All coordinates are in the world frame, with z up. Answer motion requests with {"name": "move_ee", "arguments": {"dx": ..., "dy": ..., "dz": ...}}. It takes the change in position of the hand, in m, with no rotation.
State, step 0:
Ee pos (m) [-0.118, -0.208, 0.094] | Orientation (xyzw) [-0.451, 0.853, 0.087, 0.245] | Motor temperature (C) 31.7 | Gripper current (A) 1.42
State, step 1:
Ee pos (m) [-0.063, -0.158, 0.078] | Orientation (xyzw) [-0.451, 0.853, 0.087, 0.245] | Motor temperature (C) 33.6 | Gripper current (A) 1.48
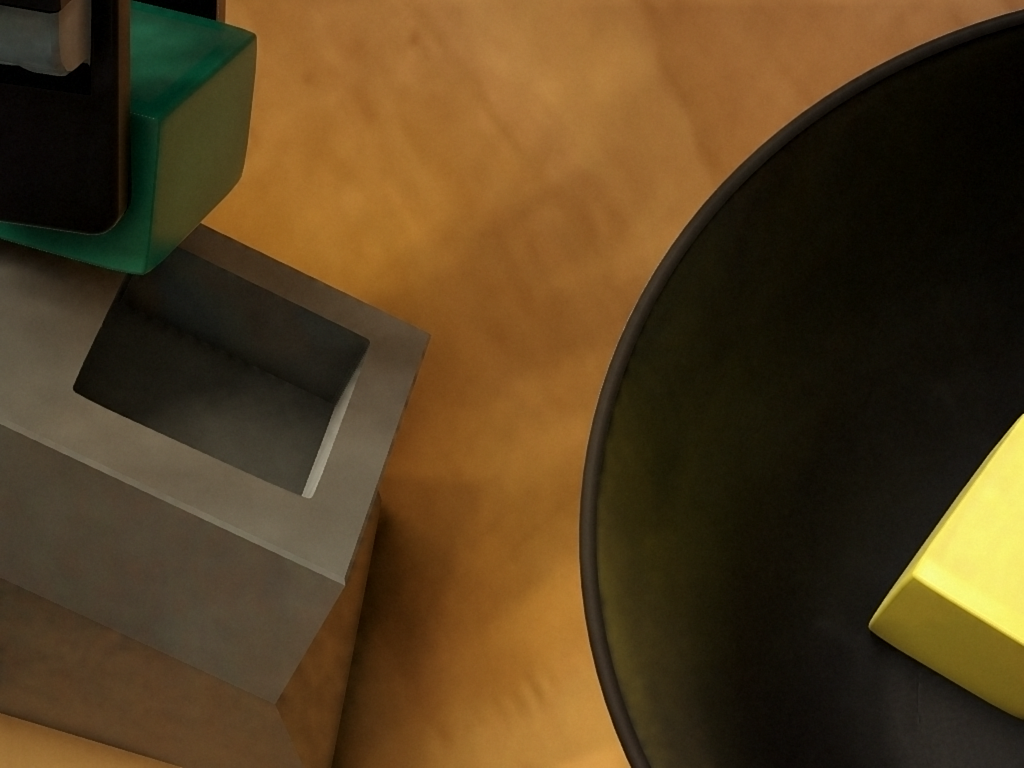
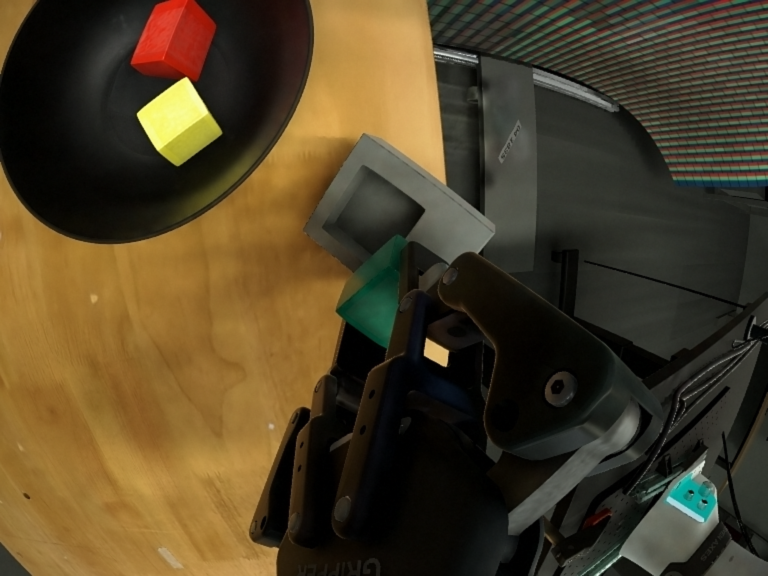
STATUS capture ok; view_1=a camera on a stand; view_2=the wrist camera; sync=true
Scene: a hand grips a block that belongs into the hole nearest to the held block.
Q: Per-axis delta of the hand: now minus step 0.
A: [0.055, 0.050, -0.016]
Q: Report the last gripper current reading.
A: 1.48 A
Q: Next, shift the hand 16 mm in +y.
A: {"name": "move_ee", "arguments": {"dx": 0.000, "dy": 0.016, "dz": 0.000}}
